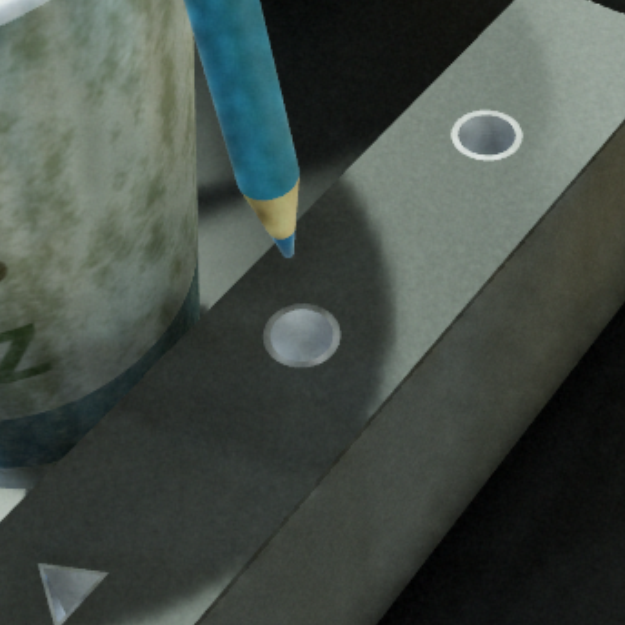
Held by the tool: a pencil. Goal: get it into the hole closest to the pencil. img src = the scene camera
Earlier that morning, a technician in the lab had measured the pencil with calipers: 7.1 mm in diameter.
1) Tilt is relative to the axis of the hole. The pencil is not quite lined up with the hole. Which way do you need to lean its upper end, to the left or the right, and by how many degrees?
To the right, 5.2°

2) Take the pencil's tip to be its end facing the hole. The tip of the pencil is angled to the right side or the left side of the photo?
It is angled to the right side.
